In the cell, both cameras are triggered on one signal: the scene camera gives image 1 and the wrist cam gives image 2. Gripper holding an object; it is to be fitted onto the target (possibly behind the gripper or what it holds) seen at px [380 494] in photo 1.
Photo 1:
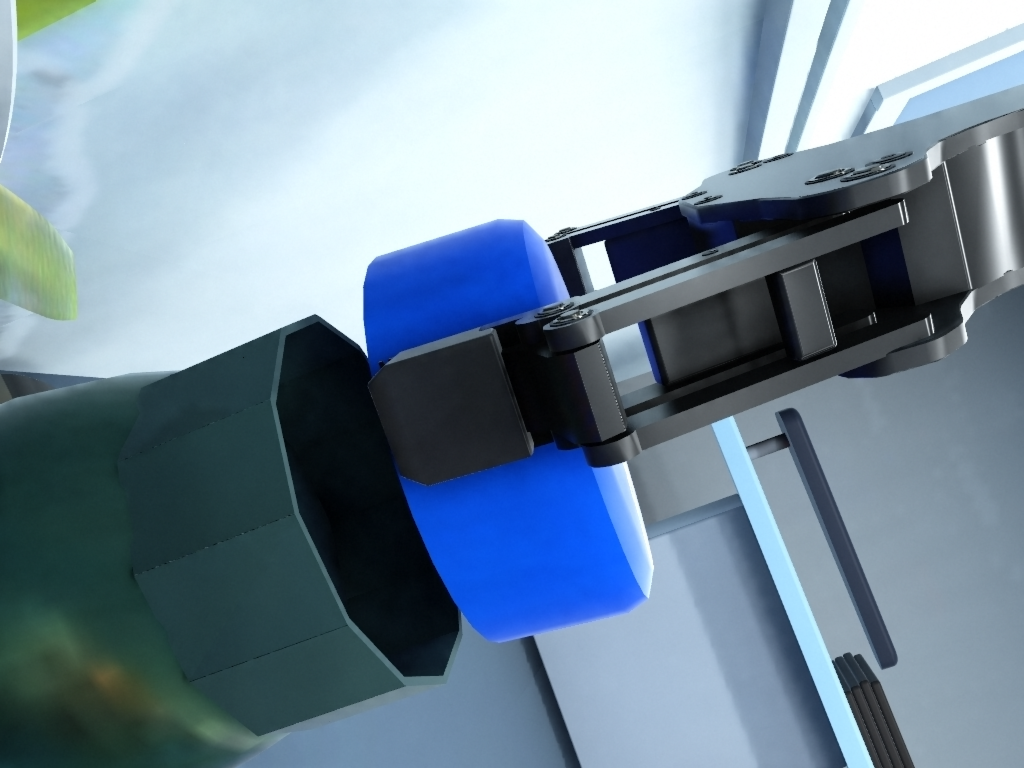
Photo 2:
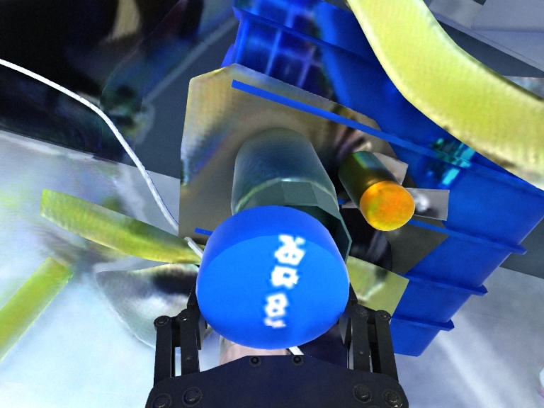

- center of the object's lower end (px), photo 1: (445, 445)
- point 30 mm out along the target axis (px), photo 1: (540, 432)
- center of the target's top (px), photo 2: (294, 251)
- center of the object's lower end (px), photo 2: (270, 264)
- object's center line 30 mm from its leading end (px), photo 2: (273, 304)
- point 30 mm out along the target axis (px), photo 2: (302, 290)
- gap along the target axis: 10 mm
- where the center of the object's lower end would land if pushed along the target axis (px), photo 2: (269, 252)
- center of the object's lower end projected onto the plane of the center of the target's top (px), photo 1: (396, 464)

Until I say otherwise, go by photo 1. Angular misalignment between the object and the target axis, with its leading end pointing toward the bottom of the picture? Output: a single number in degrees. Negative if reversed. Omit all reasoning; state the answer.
-4

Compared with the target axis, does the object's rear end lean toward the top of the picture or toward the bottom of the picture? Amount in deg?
down, 4°

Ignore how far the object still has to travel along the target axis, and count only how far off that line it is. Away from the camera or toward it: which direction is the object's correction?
Toward the camera.

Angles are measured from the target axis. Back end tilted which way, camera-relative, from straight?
Away from the camera.

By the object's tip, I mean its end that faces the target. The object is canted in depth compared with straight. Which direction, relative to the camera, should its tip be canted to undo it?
Away from the camera

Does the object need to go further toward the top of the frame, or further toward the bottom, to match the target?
Further toward the bottom

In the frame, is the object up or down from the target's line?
It's up from the line in the frame.

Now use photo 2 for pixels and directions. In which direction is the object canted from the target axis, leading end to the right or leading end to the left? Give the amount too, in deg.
right, 1°
